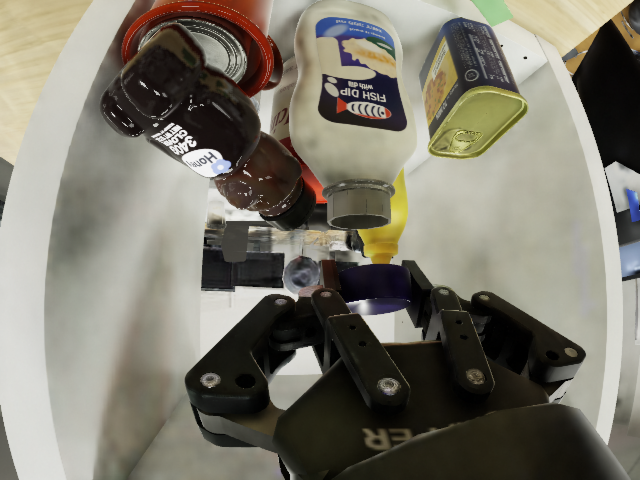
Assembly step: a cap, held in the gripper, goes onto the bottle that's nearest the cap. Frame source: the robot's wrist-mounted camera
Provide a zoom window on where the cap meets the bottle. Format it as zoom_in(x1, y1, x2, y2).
zoom_in(330, 190, 470, 330)
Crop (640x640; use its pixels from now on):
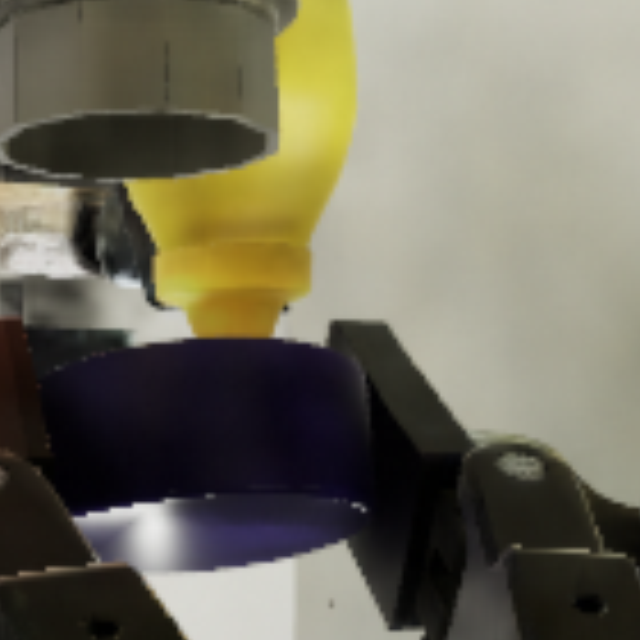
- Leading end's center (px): [189, 396]
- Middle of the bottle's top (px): [134, 149]
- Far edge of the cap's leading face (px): [188, 447]
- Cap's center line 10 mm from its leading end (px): [194, 479]
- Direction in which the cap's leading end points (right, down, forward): [0.00, -0.90, 0.44]
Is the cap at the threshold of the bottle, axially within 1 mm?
No
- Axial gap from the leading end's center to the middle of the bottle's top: 0.0294 m
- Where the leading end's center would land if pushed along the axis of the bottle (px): [184, 147]
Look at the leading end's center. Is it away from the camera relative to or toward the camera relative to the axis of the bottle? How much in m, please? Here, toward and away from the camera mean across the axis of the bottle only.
Hard to tell from this view: somewhere between 0.0060 m toward and 0.0040 m away. A closer look or another angle would help.
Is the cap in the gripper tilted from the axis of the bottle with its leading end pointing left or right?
Left
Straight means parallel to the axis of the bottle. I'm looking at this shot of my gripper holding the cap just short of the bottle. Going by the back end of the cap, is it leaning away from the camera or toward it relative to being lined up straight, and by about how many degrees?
Toward the camera, 15°
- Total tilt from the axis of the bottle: 15°
